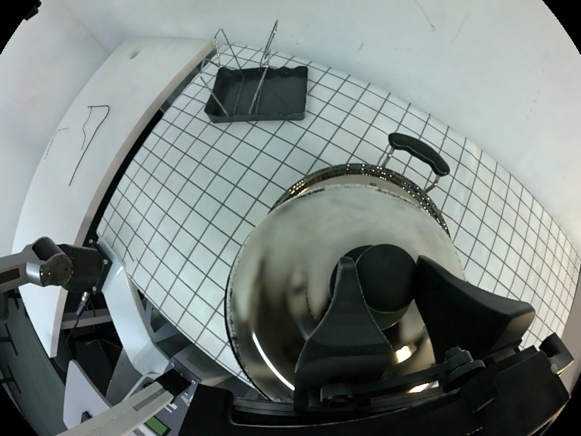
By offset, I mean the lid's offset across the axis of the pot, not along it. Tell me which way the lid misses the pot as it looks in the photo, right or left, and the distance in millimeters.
Left, 14.9 millimeters
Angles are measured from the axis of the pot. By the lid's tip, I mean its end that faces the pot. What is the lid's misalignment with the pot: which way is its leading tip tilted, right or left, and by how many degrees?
Left, 4 degrees
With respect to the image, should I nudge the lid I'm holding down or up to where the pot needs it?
up
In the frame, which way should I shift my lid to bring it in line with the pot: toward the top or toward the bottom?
top
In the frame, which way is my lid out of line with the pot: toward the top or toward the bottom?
bottom
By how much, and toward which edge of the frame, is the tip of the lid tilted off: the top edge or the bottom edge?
16° toward the bottom edge
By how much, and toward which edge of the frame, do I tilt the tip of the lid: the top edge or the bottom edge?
16° toward the top edge
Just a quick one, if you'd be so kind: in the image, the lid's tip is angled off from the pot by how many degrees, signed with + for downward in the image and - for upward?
+16°
